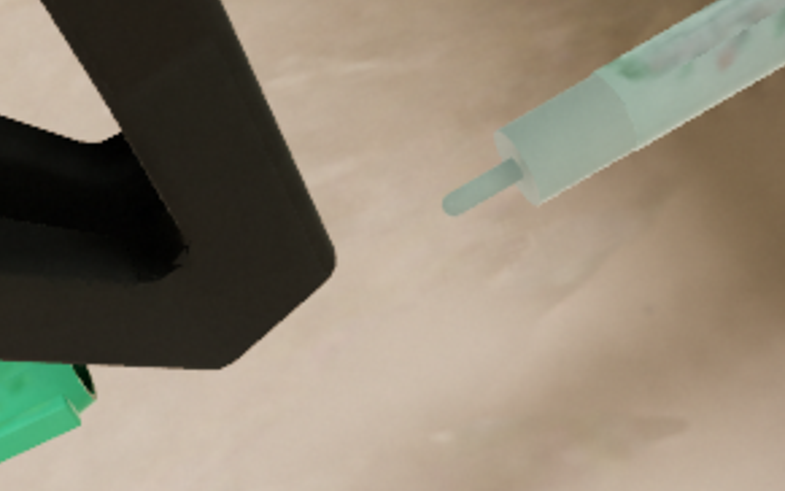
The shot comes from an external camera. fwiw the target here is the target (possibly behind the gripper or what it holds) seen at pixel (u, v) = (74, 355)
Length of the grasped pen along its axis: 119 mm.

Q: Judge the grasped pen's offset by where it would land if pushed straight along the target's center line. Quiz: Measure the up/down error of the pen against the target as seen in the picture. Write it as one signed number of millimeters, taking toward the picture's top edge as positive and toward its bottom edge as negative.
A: -2.6 mm

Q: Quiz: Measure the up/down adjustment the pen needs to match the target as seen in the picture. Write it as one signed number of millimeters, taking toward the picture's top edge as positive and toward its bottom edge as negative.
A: +2.6 mm

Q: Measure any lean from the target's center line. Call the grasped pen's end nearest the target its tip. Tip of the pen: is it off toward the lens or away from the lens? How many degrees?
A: Toward the lens, 5.3°

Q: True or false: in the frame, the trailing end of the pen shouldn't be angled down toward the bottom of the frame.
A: False
